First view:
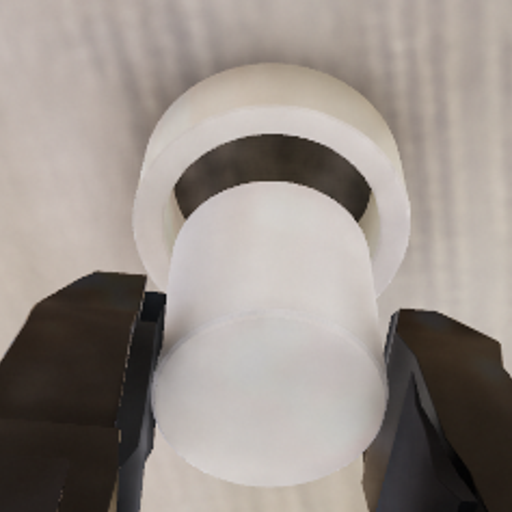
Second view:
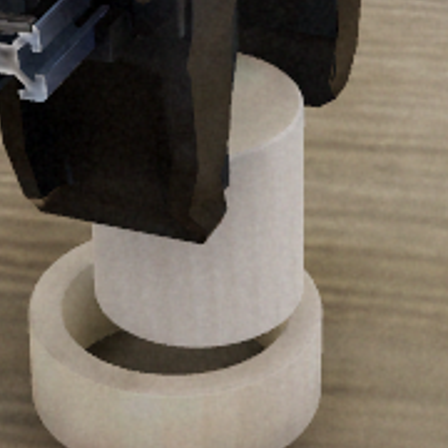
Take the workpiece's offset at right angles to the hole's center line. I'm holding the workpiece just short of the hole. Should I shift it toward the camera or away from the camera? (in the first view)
I should shift it toward the camera.
